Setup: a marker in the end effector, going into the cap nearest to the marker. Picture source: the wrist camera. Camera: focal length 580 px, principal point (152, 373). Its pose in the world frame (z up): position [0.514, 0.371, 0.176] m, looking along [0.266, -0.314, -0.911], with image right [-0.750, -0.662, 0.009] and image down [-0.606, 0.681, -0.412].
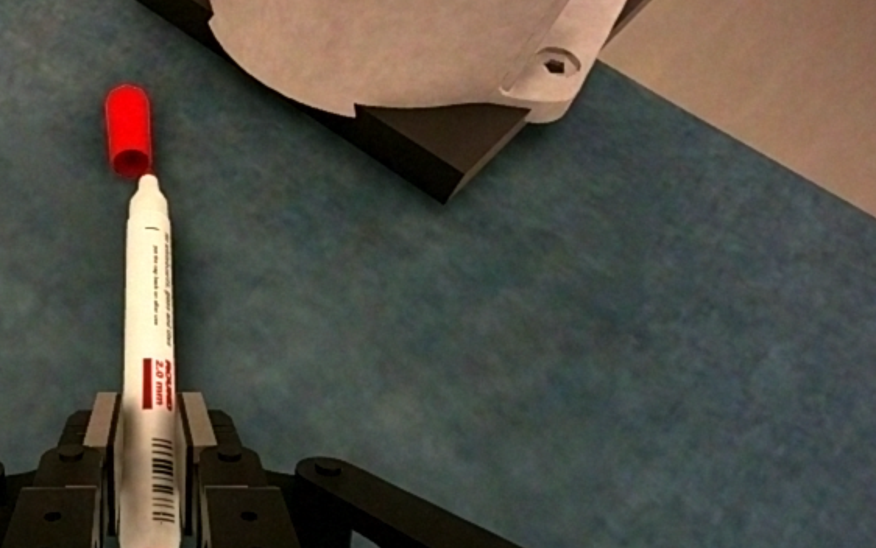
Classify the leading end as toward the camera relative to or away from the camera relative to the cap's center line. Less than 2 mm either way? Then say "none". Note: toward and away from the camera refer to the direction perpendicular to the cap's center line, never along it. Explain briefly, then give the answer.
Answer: Leading end at (148, 169), cap at (131, 163)
Gap along the axis ≈ 11.2 mm
Pushed straight in, it lands at (146, 146)
Its miss has a component of 15.3 px toward the camera
Scale that way ≈ 2.01 px/mm
Offset = 15.3 / 2.01 = 7.6 mm
Final answer: Toward
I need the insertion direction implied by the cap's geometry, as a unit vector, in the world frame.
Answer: [0.71, -0.70, 0.00]
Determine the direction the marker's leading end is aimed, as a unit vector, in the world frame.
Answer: [0.66, -0.74, -0.06]
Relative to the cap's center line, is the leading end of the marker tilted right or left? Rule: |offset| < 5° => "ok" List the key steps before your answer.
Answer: Leading end at (148, 169)
50 mm back along its center line: (148, 281)
If it were straight, that would be at (158, 287)
The difference has a component of 9.4 px left
At about 3.1 px/mm, that's 9.4 / 3.1 = 3.0 mm
Its rear end leans asin(3.0 / 50) = 3° that way, so its leading end points right
Final answer: ok
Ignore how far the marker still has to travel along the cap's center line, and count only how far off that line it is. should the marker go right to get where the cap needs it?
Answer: no
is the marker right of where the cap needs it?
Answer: yes
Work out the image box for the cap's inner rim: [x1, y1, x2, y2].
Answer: [113, 149, 148, 175]
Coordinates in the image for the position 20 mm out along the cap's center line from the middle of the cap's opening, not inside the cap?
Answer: (134, 204)
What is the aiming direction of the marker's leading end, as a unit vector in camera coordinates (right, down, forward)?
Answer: [-0.01, -0.88, 0.47]
